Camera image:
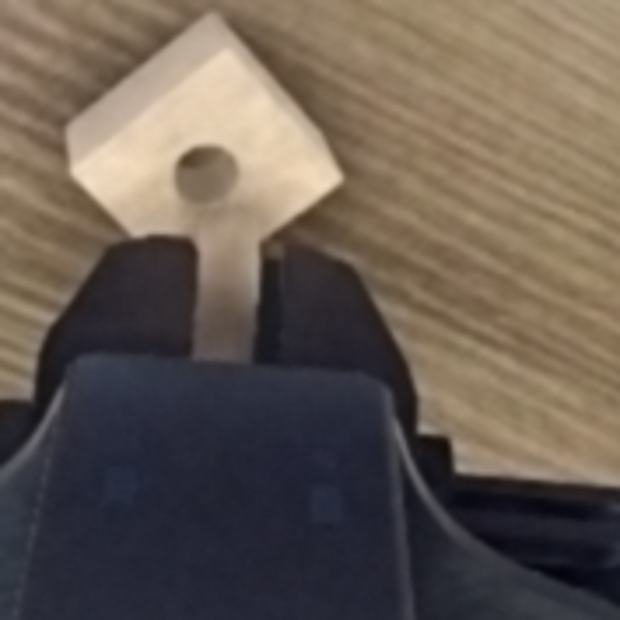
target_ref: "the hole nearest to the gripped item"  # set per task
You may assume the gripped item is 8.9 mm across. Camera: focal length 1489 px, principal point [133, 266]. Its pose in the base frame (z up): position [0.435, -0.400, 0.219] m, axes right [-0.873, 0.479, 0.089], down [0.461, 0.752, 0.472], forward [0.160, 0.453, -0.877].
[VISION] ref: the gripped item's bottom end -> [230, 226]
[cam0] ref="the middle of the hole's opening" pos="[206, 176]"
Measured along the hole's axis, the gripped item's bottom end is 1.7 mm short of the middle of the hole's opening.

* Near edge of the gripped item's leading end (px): [222, 201]
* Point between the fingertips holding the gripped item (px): [225, 306]
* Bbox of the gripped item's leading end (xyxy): [200, 201, 259, 252]
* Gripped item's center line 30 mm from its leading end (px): [223, 339]
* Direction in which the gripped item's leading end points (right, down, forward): [0.09, -0.52, 0.85]
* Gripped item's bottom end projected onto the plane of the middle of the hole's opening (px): [228, 221]
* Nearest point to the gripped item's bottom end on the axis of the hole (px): [207, 181]
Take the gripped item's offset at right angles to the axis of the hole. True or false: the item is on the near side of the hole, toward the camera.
False
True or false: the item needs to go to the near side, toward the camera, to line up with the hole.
True
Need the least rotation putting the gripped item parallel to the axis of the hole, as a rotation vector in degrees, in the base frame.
[-2, -10, 0]
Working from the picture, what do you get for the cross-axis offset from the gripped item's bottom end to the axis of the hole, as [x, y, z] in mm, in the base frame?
[-0.6, -8.5, 0.0]
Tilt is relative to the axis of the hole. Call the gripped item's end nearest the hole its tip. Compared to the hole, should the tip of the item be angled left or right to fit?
Left.
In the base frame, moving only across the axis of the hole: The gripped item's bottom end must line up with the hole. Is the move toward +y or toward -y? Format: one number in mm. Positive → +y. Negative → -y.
-8
